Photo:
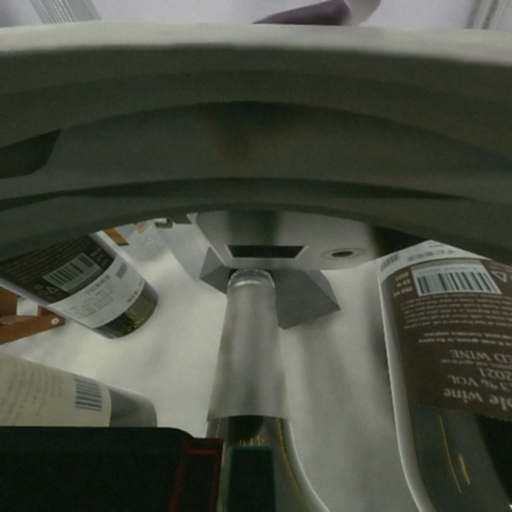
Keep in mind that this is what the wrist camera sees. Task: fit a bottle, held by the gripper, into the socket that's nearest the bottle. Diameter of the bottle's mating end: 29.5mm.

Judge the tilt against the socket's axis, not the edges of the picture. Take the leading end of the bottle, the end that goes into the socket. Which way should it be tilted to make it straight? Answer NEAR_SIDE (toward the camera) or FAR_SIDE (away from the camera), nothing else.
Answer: NEAR_SIDE
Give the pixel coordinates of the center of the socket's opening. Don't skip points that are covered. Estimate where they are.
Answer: [251, 278]
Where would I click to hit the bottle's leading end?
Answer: [251, 281]
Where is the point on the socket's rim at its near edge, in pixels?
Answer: [251, 262]
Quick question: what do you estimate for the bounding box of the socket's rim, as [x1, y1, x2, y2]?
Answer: [228, 262, 273, 291]
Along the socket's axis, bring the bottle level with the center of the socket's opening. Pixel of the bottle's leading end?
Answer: [251, 278]
